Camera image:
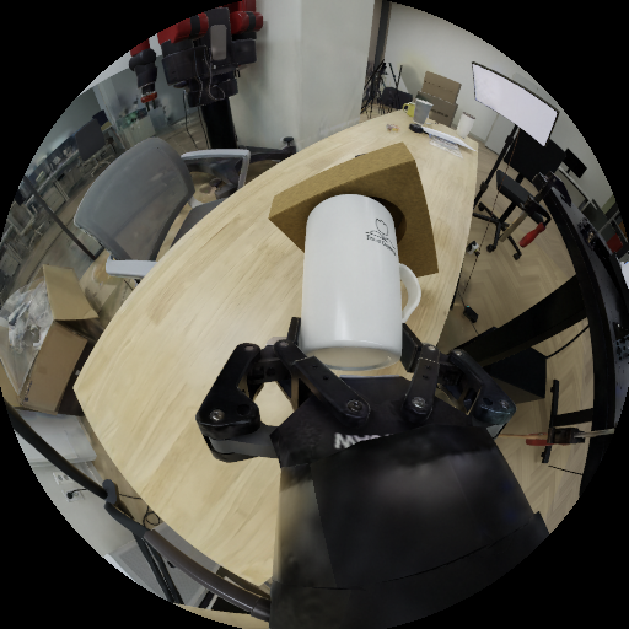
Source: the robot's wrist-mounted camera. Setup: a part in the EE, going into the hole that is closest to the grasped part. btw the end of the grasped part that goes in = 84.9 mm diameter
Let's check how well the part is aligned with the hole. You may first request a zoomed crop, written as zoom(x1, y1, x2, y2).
zoom(180, 120, 460, 400)
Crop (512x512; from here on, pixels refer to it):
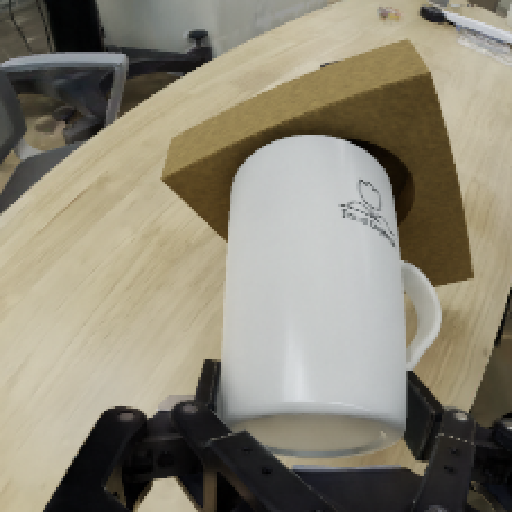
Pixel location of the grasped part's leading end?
[311, 199]
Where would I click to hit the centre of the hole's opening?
[337, 200]
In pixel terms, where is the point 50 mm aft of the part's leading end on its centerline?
[314, 272]
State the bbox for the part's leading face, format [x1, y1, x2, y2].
[231, 133, 391, 251]
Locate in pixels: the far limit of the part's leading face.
[318, 251]
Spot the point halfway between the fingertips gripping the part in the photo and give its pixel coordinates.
[307, 378]
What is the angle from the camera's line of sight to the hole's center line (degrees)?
45°
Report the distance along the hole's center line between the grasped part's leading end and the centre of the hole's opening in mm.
7.3 mm
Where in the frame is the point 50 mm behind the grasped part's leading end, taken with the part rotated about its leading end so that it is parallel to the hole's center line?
[317, 276]
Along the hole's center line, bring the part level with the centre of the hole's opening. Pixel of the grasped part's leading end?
[311, 190]
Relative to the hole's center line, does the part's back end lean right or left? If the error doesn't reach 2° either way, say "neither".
neither
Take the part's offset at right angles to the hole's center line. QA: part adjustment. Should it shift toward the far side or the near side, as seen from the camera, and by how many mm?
Far side, 9.6 mm
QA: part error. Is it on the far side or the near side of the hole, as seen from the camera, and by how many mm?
Near side, 9.6 mm
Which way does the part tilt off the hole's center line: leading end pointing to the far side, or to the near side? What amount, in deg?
far side, 4°
